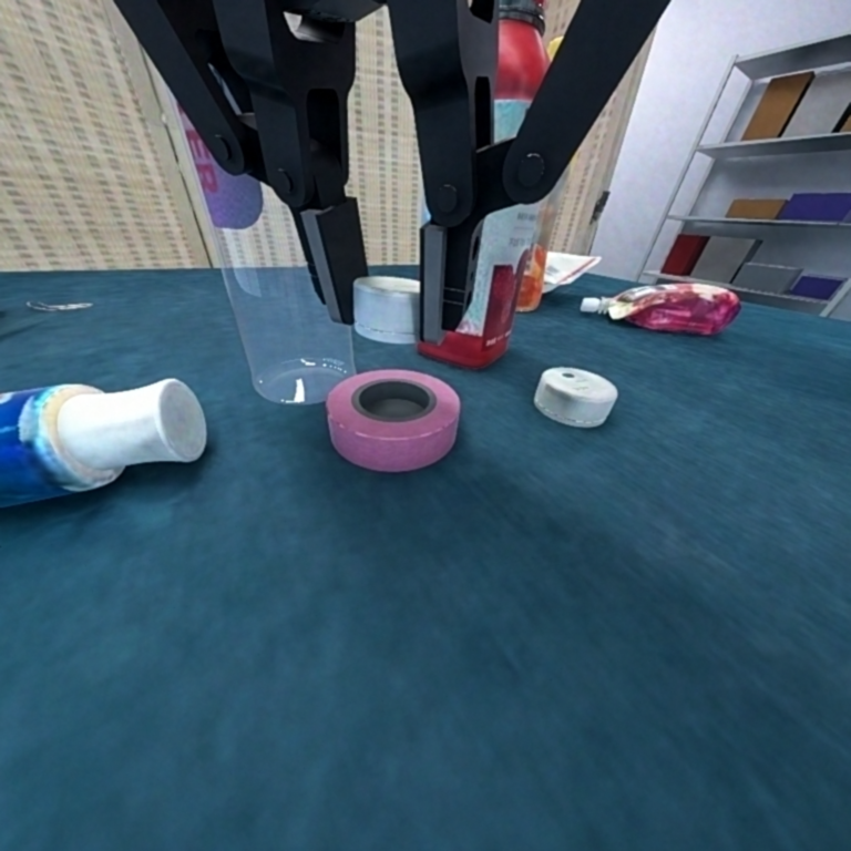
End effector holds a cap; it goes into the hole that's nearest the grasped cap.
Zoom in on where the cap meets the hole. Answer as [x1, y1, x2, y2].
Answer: [310, 290, 500, 480]
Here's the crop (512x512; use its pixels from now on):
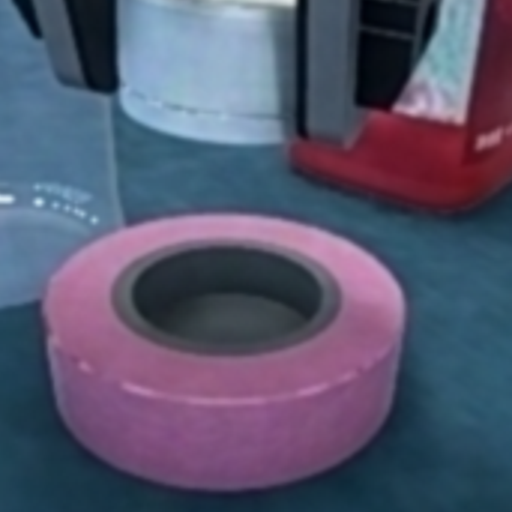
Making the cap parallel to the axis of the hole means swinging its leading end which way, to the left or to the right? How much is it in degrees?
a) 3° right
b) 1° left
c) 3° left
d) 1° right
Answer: a
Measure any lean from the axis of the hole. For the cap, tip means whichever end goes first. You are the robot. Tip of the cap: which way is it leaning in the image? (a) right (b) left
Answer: b
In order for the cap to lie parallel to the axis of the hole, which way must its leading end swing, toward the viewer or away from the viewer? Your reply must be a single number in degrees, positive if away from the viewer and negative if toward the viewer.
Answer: 1
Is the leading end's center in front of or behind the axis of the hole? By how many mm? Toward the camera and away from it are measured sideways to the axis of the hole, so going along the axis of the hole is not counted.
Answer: 0.5 mm behind
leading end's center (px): (228, 109)
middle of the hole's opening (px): (228, 290)
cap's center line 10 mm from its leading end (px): (231, 40)
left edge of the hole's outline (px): (131, 289)
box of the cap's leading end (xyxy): [121, 79, 331, 146]
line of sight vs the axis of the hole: 59°
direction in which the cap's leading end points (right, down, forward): [-0.11, 0.82, 0.56]
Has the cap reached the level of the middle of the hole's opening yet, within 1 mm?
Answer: no
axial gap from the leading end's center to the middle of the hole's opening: 31.4 mm
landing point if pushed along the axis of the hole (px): (228, 289)
